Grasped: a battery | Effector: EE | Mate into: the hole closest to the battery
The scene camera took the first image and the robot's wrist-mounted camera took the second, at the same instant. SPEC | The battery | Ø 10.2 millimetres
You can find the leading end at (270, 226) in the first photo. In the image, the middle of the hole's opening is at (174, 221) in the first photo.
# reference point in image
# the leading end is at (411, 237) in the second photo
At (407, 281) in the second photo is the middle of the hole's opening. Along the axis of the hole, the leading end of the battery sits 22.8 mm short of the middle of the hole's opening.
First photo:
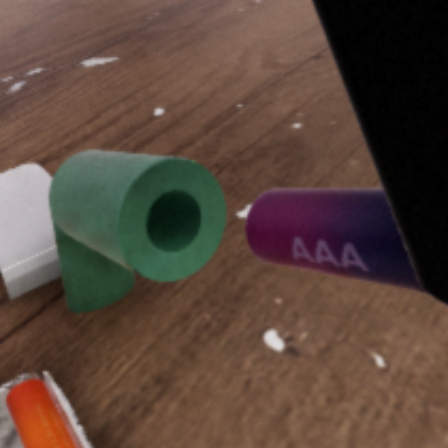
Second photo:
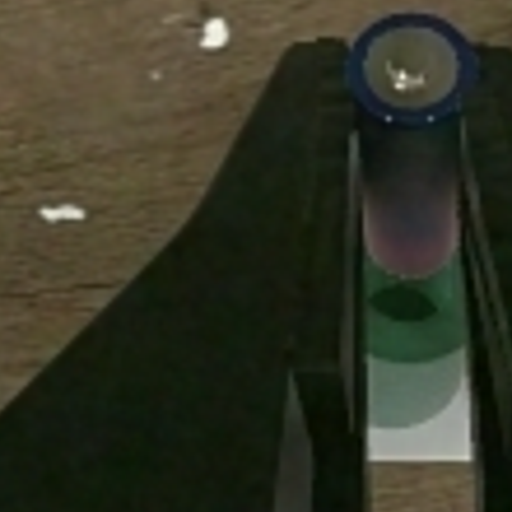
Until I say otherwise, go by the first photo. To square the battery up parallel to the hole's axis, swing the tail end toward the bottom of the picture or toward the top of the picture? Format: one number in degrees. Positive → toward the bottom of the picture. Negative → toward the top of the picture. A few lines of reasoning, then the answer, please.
Leading end at (270, 226)
10 mm back along its center line: (339, 232)
If it were straight, that would be at (336, 242)
The difference has a component of 10.3 px toward the top of the picture
At about 8.62 px/mm, that's 10.3 / 8.62 = 1.2 mm
Its tail end leans asin(1.2 / 10) = 7° that way, so its leading end points toward the bottom of the picture
Final answer: 7
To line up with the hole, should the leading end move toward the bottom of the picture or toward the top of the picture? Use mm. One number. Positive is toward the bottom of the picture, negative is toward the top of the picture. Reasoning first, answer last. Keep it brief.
Leading end at (270, 226), hole at (174, 221)
Gap along the axis ≈ 22.8 mm
Pushed straight in, it lands at (175, 202)
Its miss has a component of 18.5 px toward the top of the picture
Scale that way ≈ 5.51 px/mm
Offset = 18.5 / 5.51 = 3.4 mm
Final answer: 3.4
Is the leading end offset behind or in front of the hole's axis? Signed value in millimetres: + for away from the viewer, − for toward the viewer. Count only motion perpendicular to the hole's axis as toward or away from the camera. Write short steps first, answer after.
The first photo: leading end at (270, 226), hole at (174, 221)
The second photo: leading end at (411, 237), hole at (407, 281)
Let g be the gap along the axis, d the offset away from the first photo's camera, and s the offset downward in the first photo
s ≈ -3.4 mm
In the first photo it looks 12.3 mm out along the axis: 0.58 g + 0.81 d + 0.03 s = 12.3
In the second photo it looks -0.5 mm across the axis (right is positive): -0.91 d + 0.41 s = -0.5
Solving: g = 22.8 mm, d = -1.0 mm
Final answer: -1.0
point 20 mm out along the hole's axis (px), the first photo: (254, 246)
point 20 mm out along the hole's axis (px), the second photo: (419, 220)
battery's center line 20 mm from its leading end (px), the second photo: (411, 174)
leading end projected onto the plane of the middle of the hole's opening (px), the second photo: (398, 304)
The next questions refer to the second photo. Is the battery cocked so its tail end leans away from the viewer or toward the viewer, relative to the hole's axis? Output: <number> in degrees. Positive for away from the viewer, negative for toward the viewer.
-6
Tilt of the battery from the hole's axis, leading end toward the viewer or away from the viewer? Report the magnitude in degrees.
6 deg away
